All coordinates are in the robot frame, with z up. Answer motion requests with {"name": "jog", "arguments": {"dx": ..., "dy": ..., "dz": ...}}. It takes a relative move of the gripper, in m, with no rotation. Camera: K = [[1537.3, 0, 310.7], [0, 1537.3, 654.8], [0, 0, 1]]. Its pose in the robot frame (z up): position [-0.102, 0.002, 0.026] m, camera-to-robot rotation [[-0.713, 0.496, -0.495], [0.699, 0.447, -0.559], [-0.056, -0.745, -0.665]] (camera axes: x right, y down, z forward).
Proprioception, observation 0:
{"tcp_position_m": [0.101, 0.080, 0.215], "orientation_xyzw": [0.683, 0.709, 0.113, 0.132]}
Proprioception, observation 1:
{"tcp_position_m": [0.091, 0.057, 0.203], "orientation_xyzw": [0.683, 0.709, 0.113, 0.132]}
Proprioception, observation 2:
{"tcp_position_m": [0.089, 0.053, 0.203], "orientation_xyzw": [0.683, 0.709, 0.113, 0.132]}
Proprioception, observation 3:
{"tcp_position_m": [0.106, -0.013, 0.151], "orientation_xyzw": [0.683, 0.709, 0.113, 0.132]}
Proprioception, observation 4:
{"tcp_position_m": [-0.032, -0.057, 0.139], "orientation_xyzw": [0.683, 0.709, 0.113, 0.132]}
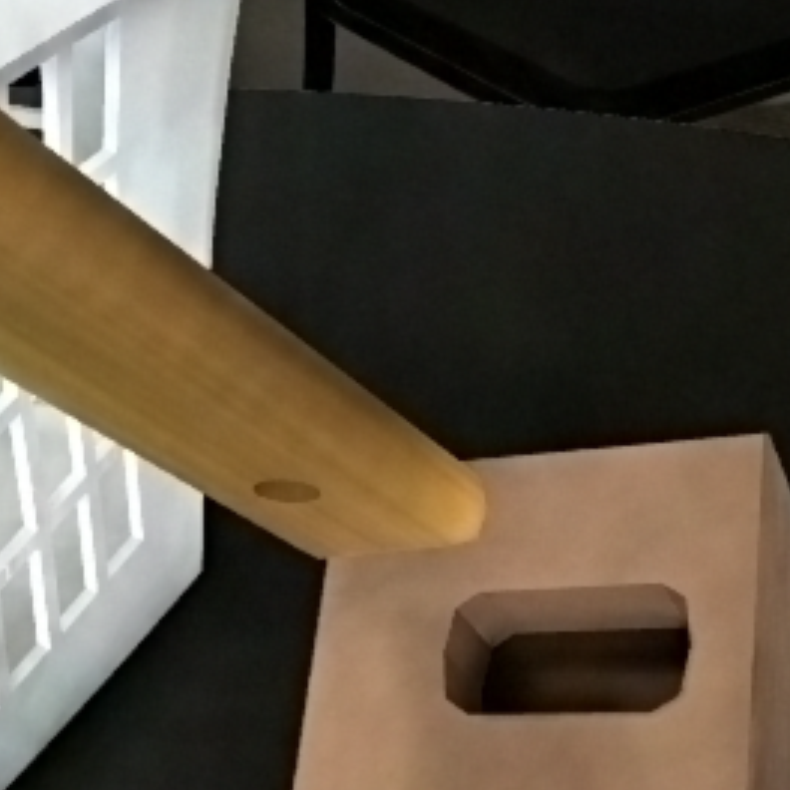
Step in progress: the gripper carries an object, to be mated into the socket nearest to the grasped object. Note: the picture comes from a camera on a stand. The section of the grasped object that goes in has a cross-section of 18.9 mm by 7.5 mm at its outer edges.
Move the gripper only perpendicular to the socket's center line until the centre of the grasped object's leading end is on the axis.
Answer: {"name": "jog", "arguments": {"dx": 0.001, "dy": 0.015, "dz": 0.000}}

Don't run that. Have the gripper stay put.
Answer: {"name": "jog", "arguments": {"dx": 0.000, "dy": 0.000, "dz": 0.000}}

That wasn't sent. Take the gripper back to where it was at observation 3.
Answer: {"name": "jog", "arguments": {"dx": 0.138, "dy": 0.044, "dz": 0.012}}

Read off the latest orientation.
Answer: [0.683, 0.709, 0.113, 0.132]
